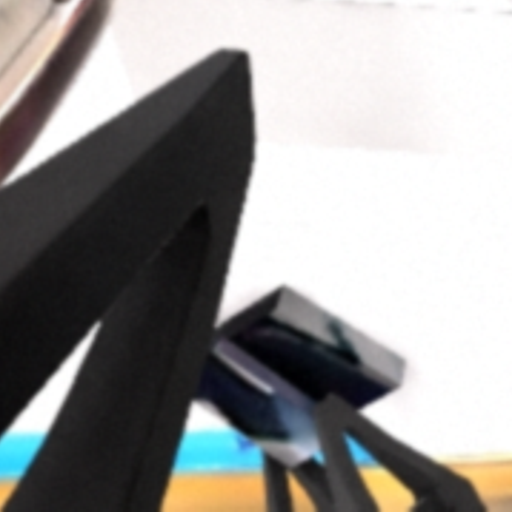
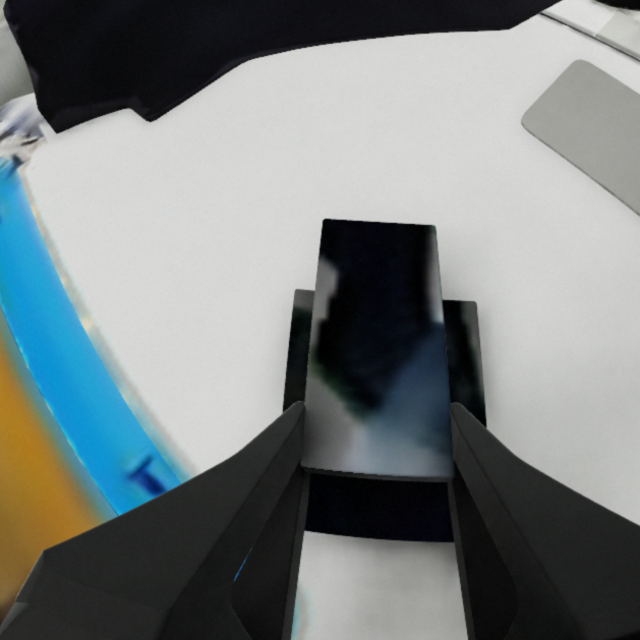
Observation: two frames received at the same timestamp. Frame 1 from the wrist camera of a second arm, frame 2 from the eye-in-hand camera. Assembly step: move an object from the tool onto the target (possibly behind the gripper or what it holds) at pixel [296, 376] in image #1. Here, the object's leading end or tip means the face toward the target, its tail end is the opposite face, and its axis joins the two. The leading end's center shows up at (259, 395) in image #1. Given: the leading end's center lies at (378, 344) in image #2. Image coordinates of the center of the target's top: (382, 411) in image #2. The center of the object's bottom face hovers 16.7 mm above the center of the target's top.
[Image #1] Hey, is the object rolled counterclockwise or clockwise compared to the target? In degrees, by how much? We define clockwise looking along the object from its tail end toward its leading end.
counterclockwise, 1°
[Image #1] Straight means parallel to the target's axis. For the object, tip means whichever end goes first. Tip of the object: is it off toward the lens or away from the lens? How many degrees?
Away from the lens, 3°
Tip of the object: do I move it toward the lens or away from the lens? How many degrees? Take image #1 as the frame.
Toward the lens, 3°
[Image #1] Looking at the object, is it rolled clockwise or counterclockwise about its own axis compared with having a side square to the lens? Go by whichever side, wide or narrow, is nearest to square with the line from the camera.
clockwise
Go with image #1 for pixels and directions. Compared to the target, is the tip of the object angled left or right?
Right.
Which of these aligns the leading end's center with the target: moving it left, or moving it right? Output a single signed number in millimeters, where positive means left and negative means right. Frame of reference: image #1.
-14
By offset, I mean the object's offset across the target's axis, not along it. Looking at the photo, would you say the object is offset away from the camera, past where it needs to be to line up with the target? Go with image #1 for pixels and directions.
No
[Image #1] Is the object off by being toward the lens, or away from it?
Toward the lens, 6 mm.
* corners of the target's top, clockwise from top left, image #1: (189, 365), (271, 306), (401, 387), (318, 440)
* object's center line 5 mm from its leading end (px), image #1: (255, 405)
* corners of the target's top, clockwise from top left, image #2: (294, 289), (477, 292), (491, 541), (270, 535)
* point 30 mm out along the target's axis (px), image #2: (380, 386)
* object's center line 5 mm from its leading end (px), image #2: (377, 335)
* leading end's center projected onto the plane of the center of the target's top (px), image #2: (379, 362)
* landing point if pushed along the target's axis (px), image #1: (269, 362)
